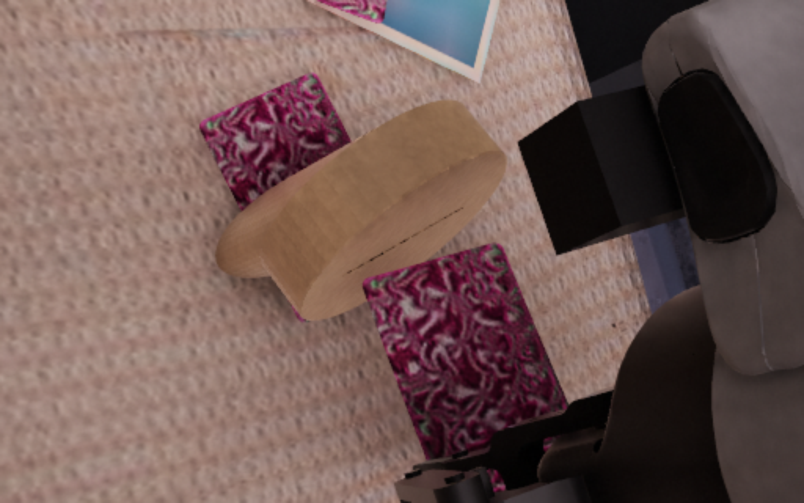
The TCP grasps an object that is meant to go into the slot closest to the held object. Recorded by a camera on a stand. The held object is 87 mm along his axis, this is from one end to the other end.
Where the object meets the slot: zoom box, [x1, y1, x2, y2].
[320, 90, 690, 460]
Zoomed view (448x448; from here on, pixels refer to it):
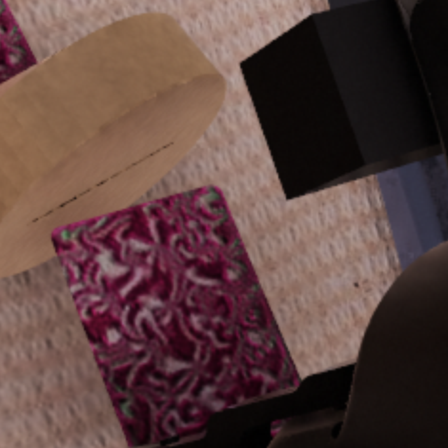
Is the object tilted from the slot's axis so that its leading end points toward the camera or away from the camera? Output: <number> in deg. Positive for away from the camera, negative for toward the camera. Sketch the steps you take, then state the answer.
If it were straight, the object would be seen about 77° from end-on
It's seen about 78° from end-on
Its rear end leans 78 - 77 = 1° away from the camera, so its leading end points toward the camera
=> -1
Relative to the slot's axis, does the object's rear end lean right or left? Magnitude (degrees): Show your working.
Leading end at (135, 205)
50 mm back along its center line: (200, 367)
If it were straight, that would be at (244, 342)
The difference has a component of 50.1 px left
At about 3.58 px/mm, that's 50.1 / 3.58 = 14.0 mm
Its rear end leans asin(14.0 / 50) = 16° that way, so its leading end points right
=> Left, 16 degrees
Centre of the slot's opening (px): (104, 181)
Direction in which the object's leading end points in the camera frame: [-0.36, -0.91, 0.23]
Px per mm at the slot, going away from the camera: 0.9
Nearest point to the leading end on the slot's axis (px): (129, 213)
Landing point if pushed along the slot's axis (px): (109, 173)
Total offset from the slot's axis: 4.5 mm
